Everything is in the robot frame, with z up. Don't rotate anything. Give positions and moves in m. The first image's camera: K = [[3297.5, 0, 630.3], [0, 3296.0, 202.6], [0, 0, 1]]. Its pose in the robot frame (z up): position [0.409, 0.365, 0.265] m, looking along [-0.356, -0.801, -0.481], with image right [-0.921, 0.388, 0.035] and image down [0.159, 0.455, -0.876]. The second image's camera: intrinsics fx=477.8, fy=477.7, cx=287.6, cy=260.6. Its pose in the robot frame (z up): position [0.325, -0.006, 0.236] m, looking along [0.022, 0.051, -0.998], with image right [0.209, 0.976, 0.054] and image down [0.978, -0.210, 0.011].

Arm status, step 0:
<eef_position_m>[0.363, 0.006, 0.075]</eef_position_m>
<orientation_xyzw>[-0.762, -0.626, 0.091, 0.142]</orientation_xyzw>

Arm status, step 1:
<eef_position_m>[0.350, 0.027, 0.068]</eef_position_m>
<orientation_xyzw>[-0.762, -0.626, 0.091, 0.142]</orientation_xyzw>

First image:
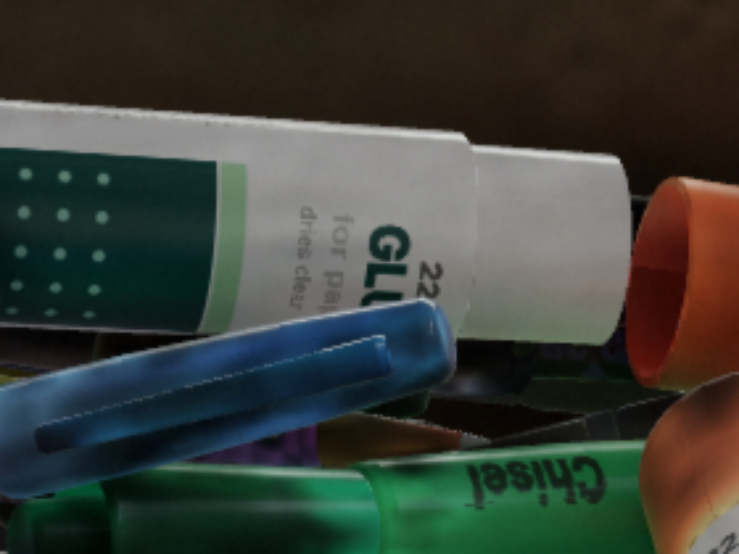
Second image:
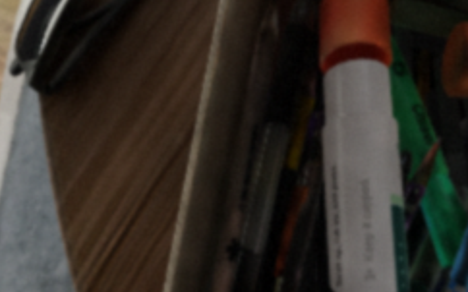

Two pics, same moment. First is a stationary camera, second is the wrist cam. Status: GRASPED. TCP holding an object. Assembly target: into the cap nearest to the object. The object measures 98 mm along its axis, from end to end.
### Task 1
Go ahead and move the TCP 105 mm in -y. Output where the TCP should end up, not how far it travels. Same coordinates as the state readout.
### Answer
[0.350, -0.078, 0.068]
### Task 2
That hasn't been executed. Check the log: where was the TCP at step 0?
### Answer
[0.363, 0.006, 0.075]
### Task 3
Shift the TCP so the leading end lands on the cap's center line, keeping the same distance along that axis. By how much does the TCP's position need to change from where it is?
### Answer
[0.001, 0.001, -0.003]
